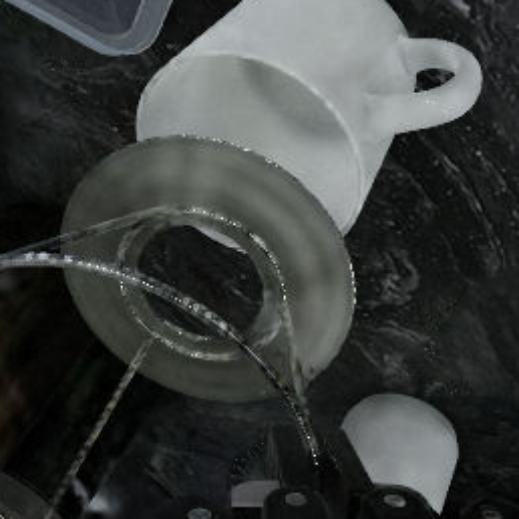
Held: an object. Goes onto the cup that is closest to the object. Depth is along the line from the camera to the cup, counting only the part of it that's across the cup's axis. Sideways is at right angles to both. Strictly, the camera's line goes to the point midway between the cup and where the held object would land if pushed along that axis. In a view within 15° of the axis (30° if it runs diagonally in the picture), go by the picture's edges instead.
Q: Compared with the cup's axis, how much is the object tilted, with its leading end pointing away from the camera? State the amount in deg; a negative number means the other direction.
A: +16
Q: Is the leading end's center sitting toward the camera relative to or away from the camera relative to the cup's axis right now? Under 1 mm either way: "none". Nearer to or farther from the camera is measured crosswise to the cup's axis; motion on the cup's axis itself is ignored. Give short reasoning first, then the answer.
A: Leading end at (199, 282), cup at (243, 163)
Gap along the axis ≈ 27.3 mm
Pushed straight on, it lands at (234, 230)
Its miss has a component of 59.7 px away from the camera
Scale that way ≈ 2.12 px/mm
Offset = 59.7 / 2.12 = 28.2 mm
Answer: Away
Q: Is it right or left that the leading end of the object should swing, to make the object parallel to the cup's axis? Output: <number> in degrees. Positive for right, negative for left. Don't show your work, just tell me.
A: +1
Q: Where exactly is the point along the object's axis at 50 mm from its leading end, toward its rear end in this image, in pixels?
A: (141, 379)
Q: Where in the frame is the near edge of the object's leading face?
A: (282, 167)
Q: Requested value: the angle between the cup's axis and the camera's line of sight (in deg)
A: 43 degrees
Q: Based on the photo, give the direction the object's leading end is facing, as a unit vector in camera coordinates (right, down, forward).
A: [0.33, -0.61, 0.72]
